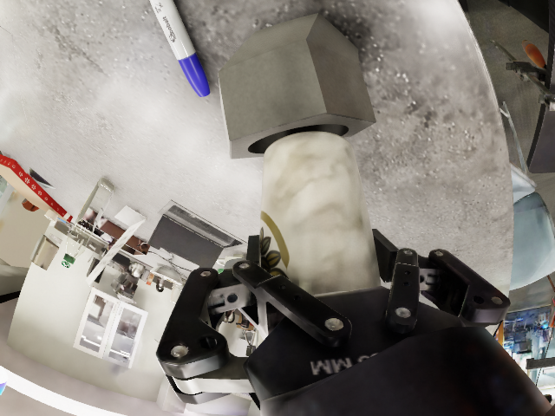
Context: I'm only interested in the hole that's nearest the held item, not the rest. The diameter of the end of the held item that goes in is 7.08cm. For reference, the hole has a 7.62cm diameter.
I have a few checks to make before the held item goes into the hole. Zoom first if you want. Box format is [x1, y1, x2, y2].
[180, 100, 430, 350]
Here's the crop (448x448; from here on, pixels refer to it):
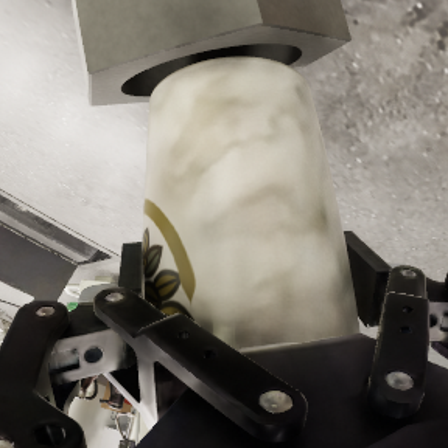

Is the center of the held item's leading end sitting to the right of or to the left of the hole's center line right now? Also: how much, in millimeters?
Right, 5.0 mm

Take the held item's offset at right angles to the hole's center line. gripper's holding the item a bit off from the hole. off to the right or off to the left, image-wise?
to the right

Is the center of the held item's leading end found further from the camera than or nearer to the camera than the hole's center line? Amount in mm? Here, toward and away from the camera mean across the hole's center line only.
Unclear from this view: somewhere between 3.0 mm nearer and 11.0 mm further. I'd look again from closer, or from another side.

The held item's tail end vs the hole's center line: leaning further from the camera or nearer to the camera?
Nearer

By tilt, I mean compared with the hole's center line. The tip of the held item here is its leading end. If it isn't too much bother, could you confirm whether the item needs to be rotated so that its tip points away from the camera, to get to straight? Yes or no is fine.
No

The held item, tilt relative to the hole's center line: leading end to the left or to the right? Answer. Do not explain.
Right

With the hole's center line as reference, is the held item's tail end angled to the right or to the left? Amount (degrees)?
Left, 6°

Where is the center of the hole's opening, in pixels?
(211, 73)

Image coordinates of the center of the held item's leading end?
(229, 95)

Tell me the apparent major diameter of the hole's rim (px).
184 px

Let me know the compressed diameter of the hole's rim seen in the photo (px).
38 px

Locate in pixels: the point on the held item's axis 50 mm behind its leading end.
(240, 214)

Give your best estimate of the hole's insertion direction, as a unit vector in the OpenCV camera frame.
[-0.20, -0.98, -0.04]

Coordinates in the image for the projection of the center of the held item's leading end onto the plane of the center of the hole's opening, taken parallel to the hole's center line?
(223, 70)

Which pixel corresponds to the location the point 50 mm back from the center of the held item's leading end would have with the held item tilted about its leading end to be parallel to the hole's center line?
(253, 214)
